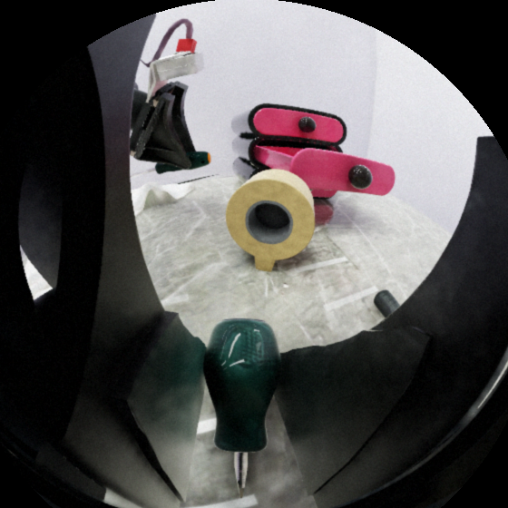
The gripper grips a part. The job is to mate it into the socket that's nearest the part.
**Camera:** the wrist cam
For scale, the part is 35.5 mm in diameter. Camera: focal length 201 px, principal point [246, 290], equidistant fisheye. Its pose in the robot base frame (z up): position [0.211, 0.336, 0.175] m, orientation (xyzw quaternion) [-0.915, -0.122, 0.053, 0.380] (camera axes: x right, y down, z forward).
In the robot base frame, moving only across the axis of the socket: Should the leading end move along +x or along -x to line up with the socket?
-x
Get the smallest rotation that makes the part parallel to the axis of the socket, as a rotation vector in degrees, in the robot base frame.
[-28, 0, -13]
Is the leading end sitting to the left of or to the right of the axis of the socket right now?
Right
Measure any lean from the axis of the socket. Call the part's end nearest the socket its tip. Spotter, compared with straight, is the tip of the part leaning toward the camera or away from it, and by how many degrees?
Toward the camera, 25°
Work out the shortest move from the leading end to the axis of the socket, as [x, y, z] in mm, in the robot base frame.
[-6.8, 0.0, 0.4]
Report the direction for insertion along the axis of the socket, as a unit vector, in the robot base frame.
[0.00, 1.00, 0.00]
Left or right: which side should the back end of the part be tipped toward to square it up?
Left
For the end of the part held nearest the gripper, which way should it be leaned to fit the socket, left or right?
left
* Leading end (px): [243, 320]
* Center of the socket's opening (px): [268, 223]
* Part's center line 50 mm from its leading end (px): [241, 423]
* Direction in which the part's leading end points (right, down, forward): [0.02, -0.96, 0.29]
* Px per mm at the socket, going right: 1.2
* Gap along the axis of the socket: 101.9 mm
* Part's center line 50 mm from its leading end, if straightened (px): [205, 425]
